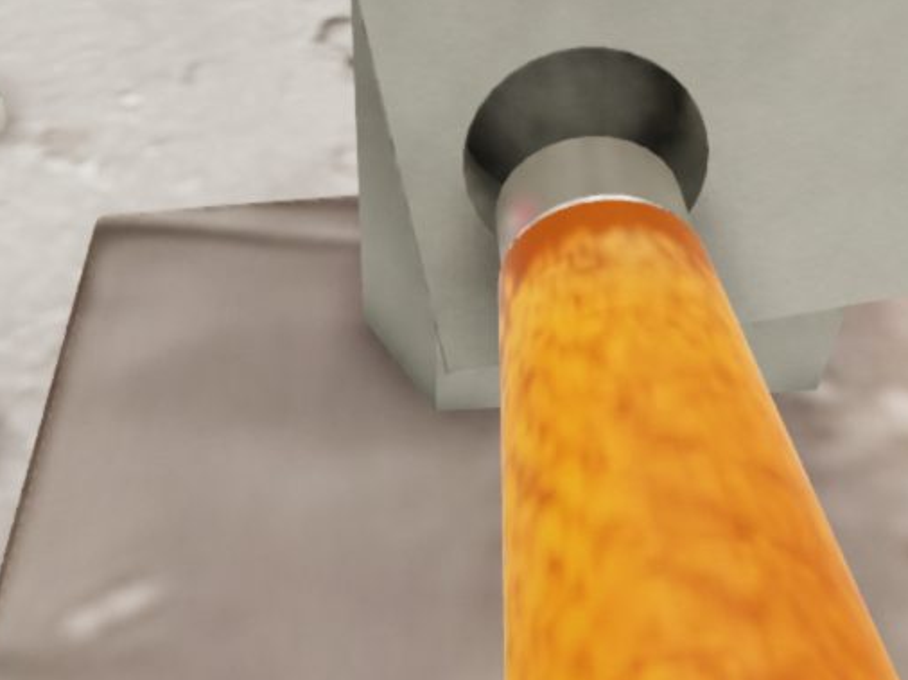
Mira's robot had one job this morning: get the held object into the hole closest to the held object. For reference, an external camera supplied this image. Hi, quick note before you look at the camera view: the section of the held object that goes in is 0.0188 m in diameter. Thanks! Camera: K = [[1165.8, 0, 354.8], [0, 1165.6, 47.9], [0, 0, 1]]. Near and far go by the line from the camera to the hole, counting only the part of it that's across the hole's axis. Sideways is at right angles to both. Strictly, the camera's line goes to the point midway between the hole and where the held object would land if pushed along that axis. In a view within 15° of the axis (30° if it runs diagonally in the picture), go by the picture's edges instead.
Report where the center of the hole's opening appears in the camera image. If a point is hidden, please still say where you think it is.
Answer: (585, 161)
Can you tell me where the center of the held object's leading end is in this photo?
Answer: (585, 200)
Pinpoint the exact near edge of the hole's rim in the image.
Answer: (549, 53)
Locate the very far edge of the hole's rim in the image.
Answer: (618, 262)
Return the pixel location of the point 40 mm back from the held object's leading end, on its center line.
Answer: (667, 577)
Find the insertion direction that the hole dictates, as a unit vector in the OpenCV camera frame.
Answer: [0.04, -0.34, 0.94]
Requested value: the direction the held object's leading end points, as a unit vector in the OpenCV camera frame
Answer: [0.03, -0.52, 0.85]
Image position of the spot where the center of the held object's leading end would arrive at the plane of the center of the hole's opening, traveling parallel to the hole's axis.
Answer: (581, 185)
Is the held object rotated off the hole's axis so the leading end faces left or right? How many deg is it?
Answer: Right, 4 degrees
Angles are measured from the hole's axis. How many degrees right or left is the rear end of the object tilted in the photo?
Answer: 4° left.
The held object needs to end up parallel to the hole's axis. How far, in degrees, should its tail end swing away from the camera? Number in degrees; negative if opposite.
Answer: -11
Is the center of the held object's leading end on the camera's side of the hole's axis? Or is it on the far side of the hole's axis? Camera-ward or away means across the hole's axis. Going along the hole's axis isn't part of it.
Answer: Far side
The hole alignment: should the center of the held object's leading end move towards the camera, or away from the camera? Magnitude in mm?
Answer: Towards, 2 mm
